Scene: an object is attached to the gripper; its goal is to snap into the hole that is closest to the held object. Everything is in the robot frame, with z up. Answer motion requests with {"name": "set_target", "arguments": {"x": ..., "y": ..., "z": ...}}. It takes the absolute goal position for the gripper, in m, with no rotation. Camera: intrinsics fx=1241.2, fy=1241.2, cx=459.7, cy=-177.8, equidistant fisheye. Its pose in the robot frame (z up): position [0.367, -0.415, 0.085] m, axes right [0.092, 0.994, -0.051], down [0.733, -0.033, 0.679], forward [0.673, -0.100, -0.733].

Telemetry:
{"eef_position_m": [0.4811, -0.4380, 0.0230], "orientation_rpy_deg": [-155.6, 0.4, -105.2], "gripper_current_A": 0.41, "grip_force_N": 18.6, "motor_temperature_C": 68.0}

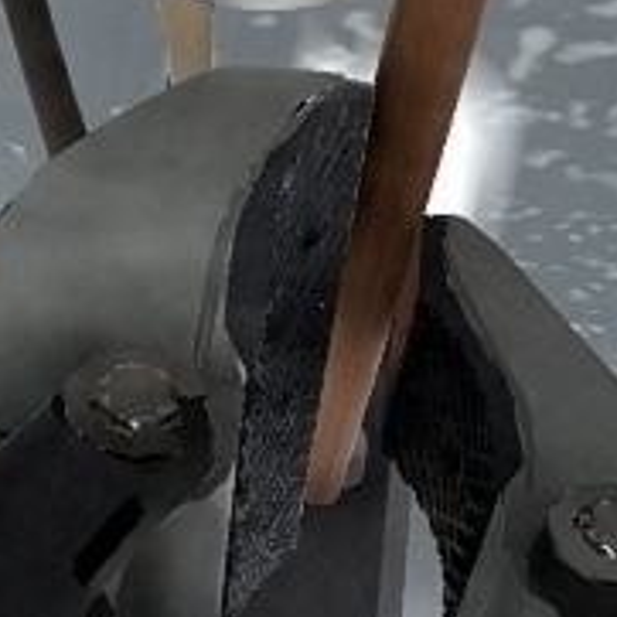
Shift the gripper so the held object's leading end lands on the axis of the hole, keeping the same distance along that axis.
{"name": "set_target", "arguments": {"x": 0.4811, "y": -0.4367, "z": 0.0176}}
